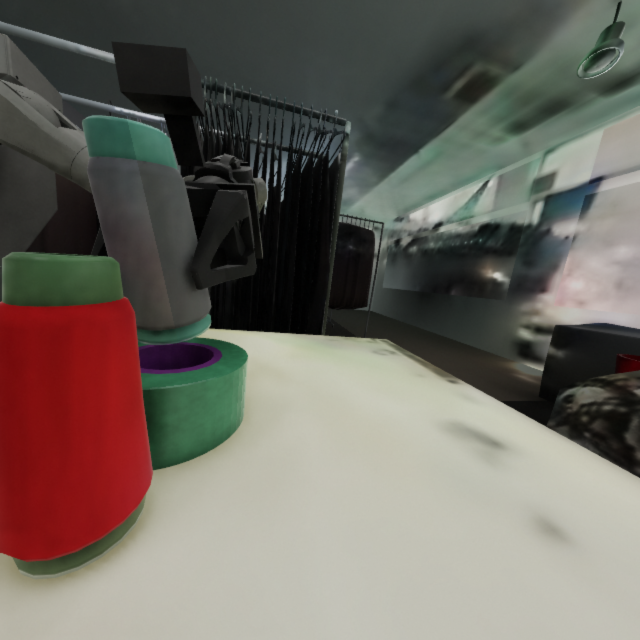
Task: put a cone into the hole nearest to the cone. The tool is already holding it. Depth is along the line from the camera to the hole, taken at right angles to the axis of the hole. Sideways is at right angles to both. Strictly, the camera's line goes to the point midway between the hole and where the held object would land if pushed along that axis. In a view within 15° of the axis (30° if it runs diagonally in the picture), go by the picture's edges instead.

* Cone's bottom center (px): (174, 327)
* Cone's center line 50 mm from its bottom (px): (155, 254)
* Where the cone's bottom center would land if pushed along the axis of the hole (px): (174, 355)
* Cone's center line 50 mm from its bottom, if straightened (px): (175, 254)
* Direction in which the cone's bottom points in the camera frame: [-0.05, 0.90, 0.43]
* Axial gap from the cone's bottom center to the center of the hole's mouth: 20.9 mm
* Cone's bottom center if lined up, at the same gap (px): (174, 327)
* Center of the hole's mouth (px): (173, 355)
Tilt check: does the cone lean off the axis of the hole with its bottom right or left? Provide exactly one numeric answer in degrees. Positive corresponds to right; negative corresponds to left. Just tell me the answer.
11
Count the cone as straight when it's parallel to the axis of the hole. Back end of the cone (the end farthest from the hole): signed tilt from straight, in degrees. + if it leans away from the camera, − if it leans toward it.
-12°
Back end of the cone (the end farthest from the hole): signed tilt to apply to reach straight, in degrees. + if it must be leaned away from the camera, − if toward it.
12°
